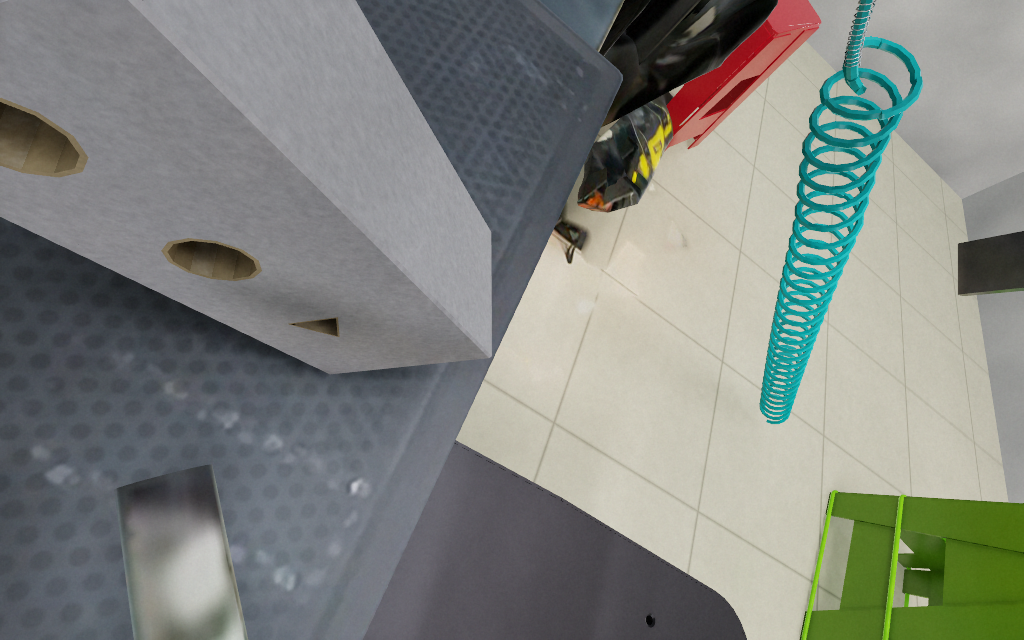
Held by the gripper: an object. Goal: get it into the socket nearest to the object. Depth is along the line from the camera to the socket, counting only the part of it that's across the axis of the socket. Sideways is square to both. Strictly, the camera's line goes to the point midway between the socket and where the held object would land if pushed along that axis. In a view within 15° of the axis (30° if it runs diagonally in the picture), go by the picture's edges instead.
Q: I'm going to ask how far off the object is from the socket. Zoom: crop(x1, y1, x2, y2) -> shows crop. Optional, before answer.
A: crop(0, 30, 610, 640)
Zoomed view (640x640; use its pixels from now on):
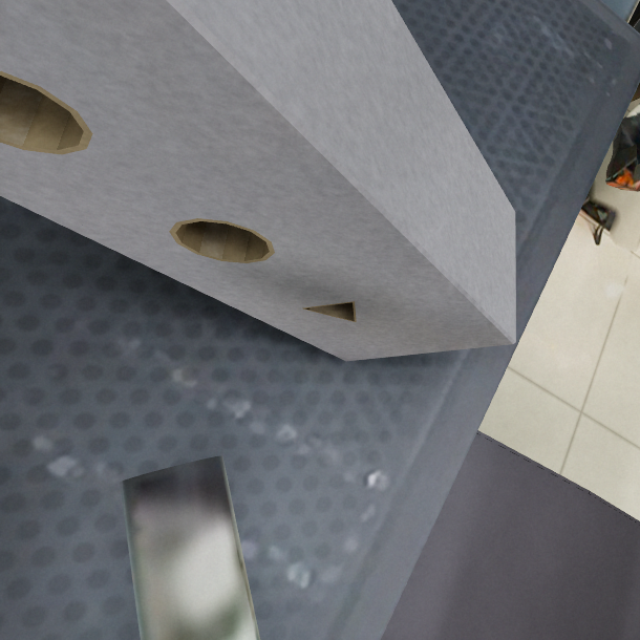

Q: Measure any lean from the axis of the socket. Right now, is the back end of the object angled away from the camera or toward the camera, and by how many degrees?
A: Away from the camera, 3 degrees

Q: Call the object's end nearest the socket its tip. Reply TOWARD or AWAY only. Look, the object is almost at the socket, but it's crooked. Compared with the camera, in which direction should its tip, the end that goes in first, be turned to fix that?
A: AWAY

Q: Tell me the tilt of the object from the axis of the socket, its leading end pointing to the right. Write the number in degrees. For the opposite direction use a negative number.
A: -18

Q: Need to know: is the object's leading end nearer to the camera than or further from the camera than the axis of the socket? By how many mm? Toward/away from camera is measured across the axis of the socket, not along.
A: 0.0 mm
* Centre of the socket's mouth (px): (224, 242)
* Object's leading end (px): (173, 467)
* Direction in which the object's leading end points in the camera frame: [-0.26, -0.95, 0.17]
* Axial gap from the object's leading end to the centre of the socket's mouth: 32.0 mm
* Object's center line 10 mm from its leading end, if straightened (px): (154, 554)
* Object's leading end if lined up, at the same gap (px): (175, 467)
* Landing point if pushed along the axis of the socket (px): (222, 242)
